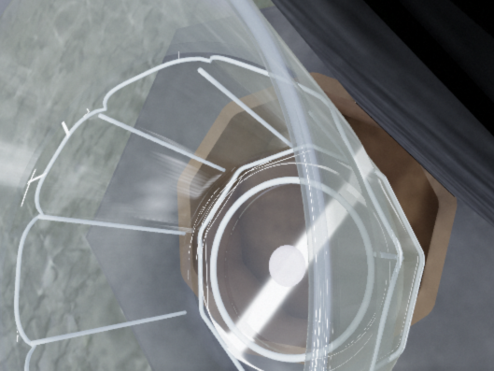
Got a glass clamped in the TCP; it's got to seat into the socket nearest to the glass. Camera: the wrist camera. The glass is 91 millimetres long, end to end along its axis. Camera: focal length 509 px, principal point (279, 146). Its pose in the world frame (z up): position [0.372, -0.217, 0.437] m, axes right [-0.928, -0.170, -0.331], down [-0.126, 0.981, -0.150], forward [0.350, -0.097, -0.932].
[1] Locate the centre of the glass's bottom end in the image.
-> (299, 265)

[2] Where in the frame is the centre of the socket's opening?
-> (301, 215)

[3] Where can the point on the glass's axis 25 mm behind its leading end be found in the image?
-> (253, 266)

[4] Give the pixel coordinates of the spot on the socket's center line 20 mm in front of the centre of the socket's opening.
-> (277, 213)

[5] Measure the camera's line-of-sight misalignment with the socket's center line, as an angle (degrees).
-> 16.9

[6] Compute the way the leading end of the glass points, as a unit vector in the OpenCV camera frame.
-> [0.43, 0.20, 0.88]

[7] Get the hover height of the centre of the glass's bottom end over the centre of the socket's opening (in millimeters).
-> 6

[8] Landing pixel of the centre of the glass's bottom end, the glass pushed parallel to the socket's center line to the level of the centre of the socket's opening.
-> (306, 263)

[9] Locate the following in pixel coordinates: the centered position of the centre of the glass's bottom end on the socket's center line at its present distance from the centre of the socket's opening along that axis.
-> (294, 215)

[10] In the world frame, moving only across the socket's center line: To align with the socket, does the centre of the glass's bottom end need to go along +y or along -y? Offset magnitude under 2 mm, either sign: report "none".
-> -y

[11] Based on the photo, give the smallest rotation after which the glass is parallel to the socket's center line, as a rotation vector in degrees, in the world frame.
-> [-2, -7, 0]

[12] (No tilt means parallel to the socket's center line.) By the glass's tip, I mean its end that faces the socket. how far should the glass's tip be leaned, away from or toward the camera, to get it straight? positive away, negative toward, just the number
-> +6.0°

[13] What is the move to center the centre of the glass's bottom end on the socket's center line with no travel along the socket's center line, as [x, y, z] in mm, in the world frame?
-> [3.6, -12.5, 0.0]

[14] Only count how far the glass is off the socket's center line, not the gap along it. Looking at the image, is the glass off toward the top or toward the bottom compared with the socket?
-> It's off toward the bottom of the image.

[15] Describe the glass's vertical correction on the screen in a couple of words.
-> Move it up

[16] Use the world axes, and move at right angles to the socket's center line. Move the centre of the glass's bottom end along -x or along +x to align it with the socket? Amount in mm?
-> 4 mm +x

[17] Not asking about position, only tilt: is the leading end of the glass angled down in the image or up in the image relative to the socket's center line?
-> Down

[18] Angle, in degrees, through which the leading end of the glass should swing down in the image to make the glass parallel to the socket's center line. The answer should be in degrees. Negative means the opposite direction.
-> -3.6

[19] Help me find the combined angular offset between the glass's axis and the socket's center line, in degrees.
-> 7.0
